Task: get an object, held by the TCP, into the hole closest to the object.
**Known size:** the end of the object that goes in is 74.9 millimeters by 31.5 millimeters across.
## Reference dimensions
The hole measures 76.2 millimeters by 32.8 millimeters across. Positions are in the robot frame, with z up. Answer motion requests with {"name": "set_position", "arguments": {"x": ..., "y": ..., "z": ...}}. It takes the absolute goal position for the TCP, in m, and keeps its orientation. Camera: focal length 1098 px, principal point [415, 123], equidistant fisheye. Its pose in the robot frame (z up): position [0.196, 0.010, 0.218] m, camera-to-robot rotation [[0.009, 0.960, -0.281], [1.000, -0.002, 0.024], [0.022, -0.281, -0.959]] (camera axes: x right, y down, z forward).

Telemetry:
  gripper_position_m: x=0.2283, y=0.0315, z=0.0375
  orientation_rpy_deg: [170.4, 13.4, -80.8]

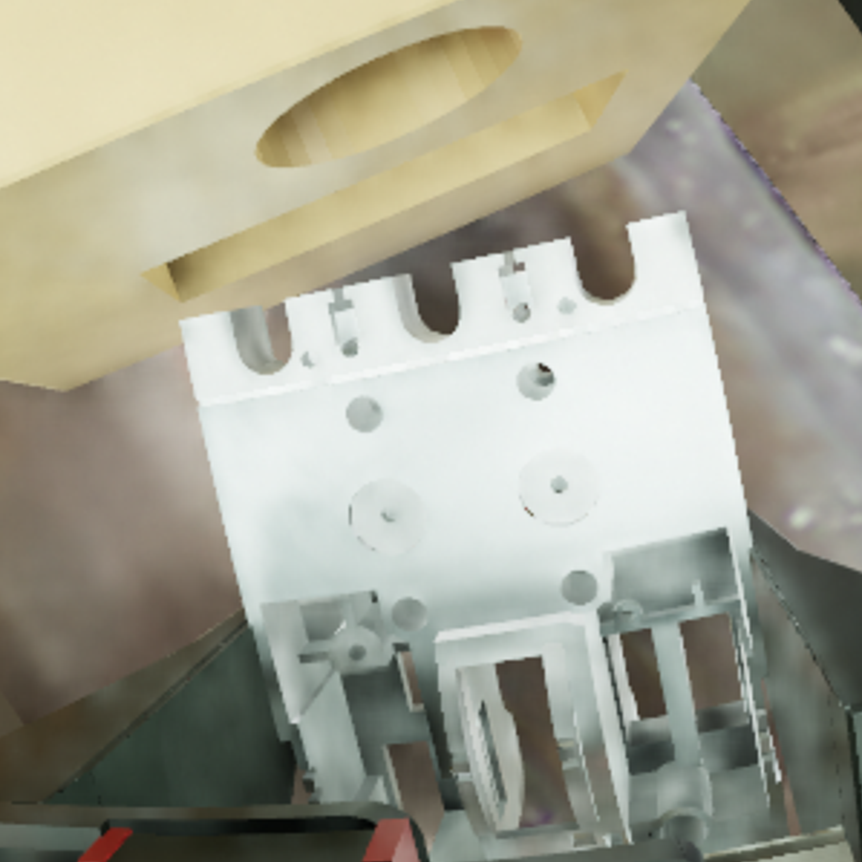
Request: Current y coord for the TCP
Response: 0.0315
